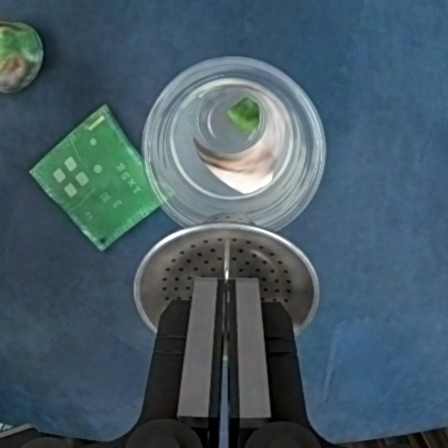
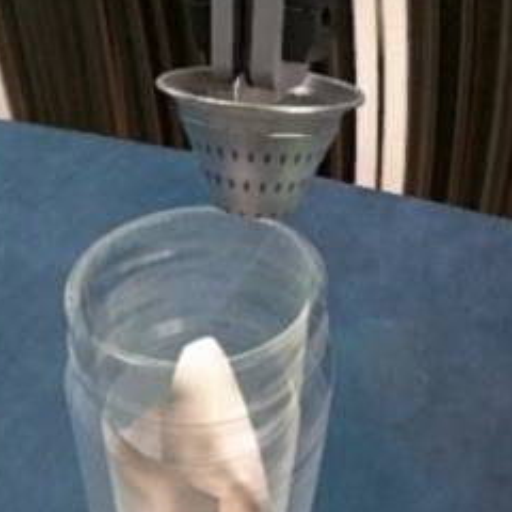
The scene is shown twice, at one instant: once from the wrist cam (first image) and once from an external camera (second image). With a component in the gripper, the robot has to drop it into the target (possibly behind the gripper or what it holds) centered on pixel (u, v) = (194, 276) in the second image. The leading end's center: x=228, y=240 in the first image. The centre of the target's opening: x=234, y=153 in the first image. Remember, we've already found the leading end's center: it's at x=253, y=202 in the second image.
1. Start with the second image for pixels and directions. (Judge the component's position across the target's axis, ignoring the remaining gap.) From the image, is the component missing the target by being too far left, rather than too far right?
No
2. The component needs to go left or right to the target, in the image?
Left
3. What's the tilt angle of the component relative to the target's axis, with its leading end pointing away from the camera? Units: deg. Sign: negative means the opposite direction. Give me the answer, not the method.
-12
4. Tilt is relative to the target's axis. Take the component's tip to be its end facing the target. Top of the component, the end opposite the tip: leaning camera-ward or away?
Away
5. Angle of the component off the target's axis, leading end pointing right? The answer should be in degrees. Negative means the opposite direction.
-8
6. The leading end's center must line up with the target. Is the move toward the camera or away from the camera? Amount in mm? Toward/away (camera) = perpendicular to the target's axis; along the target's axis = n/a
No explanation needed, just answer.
22 mm toward
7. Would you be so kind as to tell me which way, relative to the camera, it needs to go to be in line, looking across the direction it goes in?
Toward the camera
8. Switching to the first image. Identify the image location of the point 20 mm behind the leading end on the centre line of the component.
x=226, y=284
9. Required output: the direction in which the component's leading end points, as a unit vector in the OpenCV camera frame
[0.01, -0.52, 0.85]
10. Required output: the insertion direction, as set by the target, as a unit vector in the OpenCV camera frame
[-0.01, -0.29, 0.96]
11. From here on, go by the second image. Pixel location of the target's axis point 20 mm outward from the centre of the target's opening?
x=187, y=193
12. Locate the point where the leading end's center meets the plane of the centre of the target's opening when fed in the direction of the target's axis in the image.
x=253, y=213
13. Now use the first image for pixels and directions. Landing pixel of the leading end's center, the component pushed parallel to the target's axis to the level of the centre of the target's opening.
x=228, y=237
